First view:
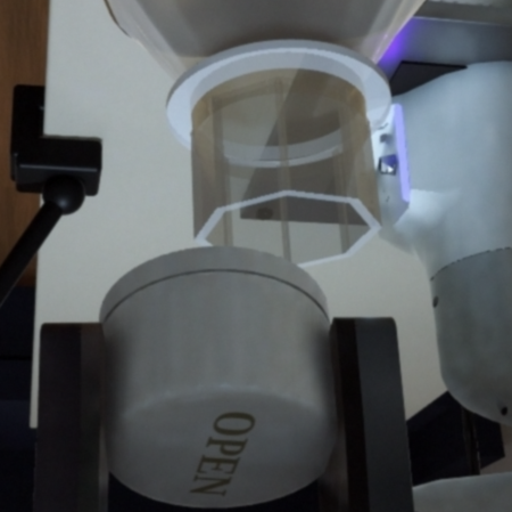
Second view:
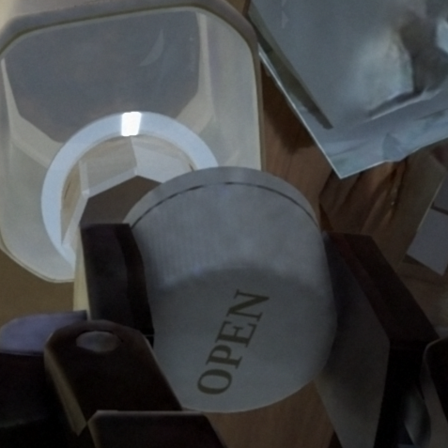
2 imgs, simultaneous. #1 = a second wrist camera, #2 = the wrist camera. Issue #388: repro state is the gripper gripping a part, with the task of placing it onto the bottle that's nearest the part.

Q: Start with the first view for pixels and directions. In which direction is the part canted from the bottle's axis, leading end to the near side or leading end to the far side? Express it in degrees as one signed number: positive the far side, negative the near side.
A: 17

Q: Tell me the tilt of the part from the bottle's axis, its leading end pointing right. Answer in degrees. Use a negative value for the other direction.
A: -1

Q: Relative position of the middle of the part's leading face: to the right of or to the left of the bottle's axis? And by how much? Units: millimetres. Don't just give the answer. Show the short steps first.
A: Leading end at [213, 319], bottle at [286, 233]
Gap along the axis ≈ 11.1 mm
Pushed straight on, it lands at [210, 246]
Its miss has a component of 76.9 px left
Scale that way ≈ 7.17 px/mm
Offset = 76.9 / 7.17 = 10.7 mm
Final answer: left, 10.7 mm

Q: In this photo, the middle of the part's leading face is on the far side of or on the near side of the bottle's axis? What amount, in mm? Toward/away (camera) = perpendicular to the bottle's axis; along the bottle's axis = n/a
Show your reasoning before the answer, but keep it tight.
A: The first view: leading end at [213, 319], bottle at [286, 233]
The second view: leading end at [215, 248], bottle at [140, 241]
Let g be the gap along the axis, d the offset away from the first view's camera, and s the offset to the right in the first view
s ≈ -10.7 mm
In the first view it looks 10.9 mm out along the axis: 0.91 g + 0.42 d + 0.02 s = 10.9
In the second view it looks 3.5 mm out along the axis: 0.37 g - 0.91 d - 0.16 s = 3.5
Solving: g = 11.0 mm, d = 2.5 mm
Final answer: far side, 2.5 mm
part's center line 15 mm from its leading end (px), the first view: [218, 414]
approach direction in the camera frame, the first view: [-0.03, -0.91, 0.42]
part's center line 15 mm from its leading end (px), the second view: [227, 314]
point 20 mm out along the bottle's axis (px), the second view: [151, 290]
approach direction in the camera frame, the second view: [0.05, -0.39, 0.92]
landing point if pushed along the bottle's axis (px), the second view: [206, 223]

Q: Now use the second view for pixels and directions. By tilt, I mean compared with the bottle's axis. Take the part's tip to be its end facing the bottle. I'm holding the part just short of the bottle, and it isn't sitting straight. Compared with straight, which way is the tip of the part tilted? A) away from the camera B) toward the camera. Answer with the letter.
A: B

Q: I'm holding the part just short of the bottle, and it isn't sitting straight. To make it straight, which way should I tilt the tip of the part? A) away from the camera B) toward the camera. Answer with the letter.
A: A
